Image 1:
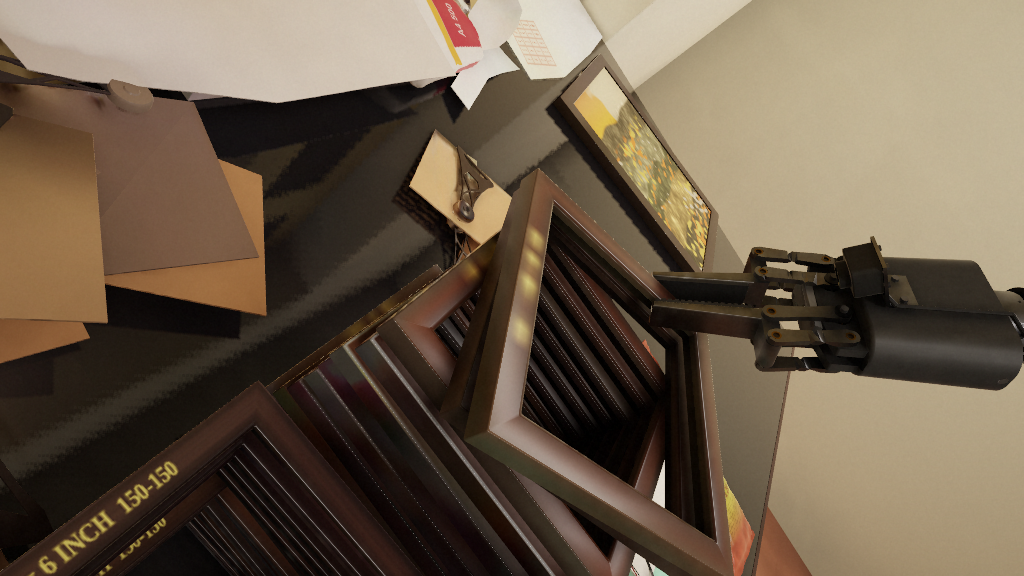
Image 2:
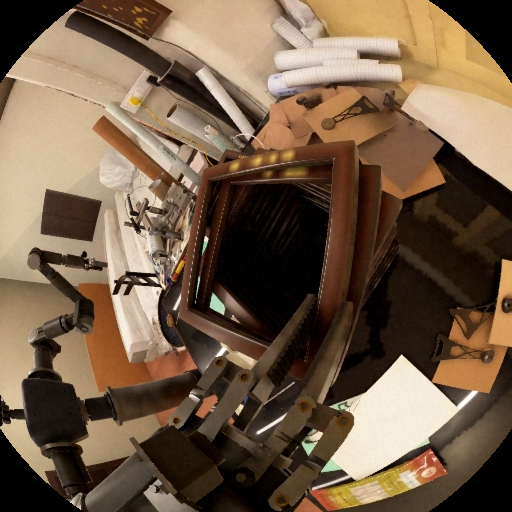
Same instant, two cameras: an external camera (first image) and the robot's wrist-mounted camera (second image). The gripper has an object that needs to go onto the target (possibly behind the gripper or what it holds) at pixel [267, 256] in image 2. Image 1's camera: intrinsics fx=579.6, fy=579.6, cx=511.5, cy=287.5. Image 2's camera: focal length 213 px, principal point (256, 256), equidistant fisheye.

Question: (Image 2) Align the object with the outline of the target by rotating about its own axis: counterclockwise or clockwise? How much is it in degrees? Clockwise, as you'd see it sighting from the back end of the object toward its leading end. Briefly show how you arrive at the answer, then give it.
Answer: Across its leading end, its midline runs from (240, 344) to (269, 160)
Matched to the target, that would run from (235, 341) to (275, 159)
So it's rolled about 4° counterclockwise
=> 4° clockwise
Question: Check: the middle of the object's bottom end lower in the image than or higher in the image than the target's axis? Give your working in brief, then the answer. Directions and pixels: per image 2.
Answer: Leading end at (255, 250), target at (267, 256)
Gap along the axis ≈ 5.3 mm
Pushed straight on, it lands at (258, 251)
Its miss has a component of 3.1 px up in the image
Scale that way ≈ 1.09 px/mm
Offset = 3.1 / 1.09 = 2.8 mm
=> Higher
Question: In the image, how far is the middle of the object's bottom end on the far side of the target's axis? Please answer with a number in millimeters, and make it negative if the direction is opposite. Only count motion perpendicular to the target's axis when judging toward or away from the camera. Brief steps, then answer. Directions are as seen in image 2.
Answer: Image 2: leading end at (255, 250), target at (267, 256)
Image 1: leading end at (610, 371), target at (607, 363)
Let g be the gap along the axis, d the offset away from image 2's camera, and s the offset downward in image 2
s ≈ -2.9 mm
In image 2 it looks 11.8 mm out along the axis: 0.57 g + 0.82 d + 0.01 s = 11.8
In image 1 it looks -0.6 mm out along the axis: 0.86 g - 0.39 d + 0.34 s = -0.6
Solving: g = 5.3 mm, d = 10.7 mm
=> 10.7
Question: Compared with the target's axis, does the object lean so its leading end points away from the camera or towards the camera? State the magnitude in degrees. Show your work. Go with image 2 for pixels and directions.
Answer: Leading end at (255, 250)
10 mm back along its center line: (248, 248)
If it were straight, that would be at (248, 248)
The difference has a component of 0.0 px away from the camera
At about 0.87 px/mm, that's 0.0 / 0.87 = 0.0 mm
Its back end leans asin(0.0 / 10) = 0° that way
=> 0°
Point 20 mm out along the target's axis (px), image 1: (635, 351)
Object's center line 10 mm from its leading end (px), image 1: (624, 365)
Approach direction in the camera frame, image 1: [-0.69, 0.42, 0.59]
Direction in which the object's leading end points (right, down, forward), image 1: [-0.70, 0.41, 0.59]
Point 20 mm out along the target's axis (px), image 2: (253, 253)
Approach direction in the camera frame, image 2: [0.60, 0.12, 0.79]
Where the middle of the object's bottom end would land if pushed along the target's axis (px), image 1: (603, 374)
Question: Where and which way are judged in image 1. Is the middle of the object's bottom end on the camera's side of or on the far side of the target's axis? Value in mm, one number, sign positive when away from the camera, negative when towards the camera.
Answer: -9.9
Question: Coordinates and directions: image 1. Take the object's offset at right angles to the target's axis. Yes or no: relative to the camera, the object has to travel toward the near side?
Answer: No
